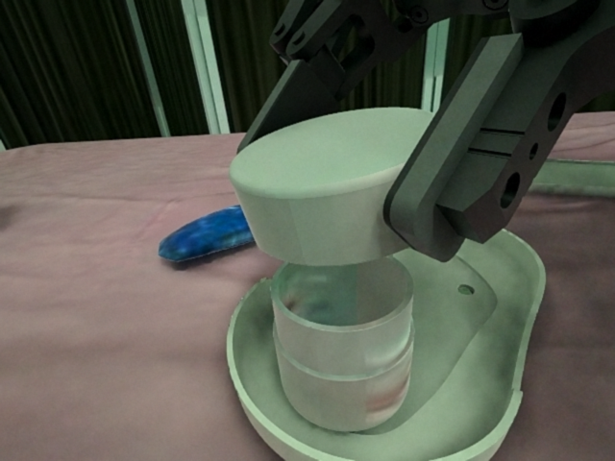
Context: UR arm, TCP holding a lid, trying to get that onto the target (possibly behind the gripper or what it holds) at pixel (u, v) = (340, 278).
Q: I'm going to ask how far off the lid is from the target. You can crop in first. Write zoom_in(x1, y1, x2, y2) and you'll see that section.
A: zoom_in(200, 70, 500, 370)
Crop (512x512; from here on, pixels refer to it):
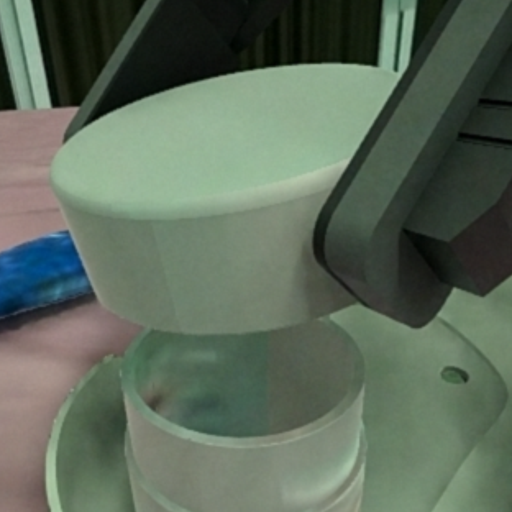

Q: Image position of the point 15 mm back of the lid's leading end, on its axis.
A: (231, 143)

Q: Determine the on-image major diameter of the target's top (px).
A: 246 px

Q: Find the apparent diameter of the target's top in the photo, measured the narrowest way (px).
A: 151 px

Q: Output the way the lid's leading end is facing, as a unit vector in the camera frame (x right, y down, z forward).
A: [0.21, 0.82, 0.53]

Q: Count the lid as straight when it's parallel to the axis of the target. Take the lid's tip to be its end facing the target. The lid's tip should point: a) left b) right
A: a

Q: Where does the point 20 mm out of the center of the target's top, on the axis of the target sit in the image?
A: (235, 261)

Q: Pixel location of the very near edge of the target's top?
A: (241, 447)

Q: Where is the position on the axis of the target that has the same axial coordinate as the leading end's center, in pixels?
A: (234, 230)

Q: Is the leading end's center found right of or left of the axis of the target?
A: Right

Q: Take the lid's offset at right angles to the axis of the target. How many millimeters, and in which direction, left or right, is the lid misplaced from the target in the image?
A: 2 mm, right

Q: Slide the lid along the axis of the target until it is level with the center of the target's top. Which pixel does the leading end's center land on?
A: (249, 353)

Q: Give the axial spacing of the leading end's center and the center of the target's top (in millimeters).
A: 26 mm

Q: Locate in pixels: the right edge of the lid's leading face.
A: (419, 201)

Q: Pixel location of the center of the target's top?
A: (239, 356)

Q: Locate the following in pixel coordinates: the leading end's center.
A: (245, 228)

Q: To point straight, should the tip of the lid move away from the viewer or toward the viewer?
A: toward

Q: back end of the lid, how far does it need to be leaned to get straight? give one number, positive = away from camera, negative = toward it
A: +5.6°
